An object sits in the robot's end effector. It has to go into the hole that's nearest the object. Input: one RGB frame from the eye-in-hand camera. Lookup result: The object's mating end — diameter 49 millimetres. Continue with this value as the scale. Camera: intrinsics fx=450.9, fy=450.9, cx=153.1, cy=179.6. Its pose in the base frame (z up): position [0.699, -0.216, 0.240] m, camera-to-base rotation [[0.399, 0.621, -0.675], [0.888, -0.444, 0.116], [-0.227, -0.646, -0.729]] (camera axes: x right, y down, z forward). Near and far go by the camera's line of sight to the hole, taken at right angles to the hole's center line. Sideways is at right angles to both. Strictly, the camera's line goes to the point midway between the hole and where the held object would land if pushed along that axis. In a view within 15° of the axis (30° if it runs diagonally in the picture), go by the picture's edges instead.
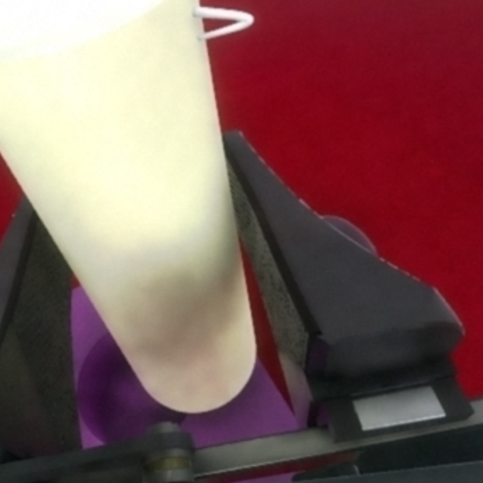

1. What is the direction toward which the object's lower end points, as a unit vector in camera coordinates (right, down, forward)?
[0.23, 0.71, 0.67]

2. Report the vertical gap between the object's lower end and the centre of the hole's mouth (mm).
4.5 mm

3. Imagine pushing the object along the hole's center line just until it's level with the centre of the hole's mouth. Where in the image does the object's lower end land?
(196, 354)

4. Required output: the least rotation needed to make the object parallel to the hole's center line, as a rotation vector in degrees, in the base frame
[2, 4, 0]

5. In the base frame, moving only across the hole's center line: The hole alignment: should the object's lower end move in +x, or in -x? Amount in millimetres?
-x, 2.9 mm

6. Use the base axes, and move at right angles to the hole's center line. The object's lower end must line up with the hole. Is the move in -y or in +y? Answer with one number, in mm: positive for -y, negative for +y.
26.9

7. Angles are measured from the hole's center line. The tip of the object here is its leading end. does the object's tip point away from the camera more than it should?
no

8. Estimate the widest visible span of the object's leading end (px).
121 px

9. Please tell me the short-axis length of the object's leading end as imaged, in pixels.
115 px

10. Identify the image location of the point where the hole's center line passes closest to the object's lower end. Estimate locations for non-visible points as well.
(132, 376)

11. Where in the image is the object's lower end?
(194, 349)

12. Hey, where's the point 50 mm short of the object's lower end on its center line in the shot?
(169, 281)

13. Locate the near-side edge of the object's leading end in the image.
(230, 402)

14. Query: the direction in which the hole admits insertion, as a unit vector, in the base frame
[0.00, 0.00, -1.00]

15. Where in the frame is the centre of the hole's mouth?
(135, 380)

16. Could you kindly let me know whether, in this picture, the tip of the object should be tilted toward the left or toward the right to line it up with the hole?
The tip should be tilted toward the right.

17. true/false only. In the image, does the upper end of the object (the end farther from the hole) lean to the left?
false

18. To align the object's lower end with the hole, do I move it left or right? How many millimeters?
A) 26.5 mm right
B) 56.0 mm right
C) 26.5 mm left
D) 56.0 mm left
C

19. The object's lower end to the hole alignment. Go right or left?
left
